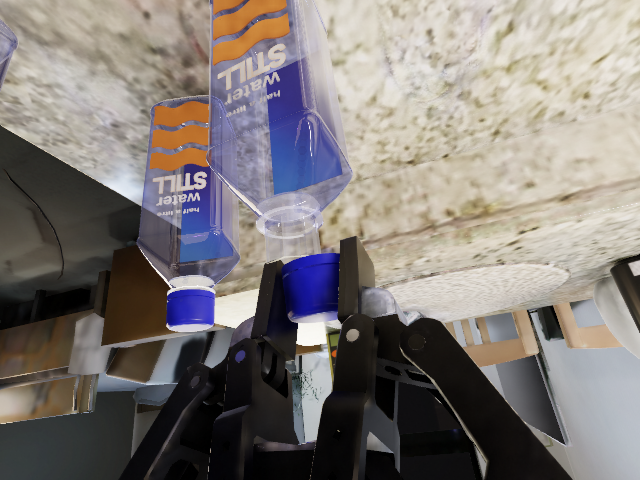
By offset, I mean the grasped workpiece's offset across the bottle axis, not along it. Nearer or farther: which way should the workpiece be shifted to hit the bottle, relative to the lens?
Farther

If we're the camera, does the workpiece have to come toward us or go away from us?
away from us

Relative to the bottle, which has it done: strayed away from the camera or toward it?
toward

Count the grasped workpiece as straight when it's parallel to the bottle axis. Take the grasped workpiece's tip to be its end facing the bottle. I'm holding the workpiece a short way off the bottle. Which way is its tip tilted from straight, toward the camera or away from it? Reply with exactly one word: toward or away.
toward

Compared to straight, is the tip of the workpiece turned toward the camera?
Yes

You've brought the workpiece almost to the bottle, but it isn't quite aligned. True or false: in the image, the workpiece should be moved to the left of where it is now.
True
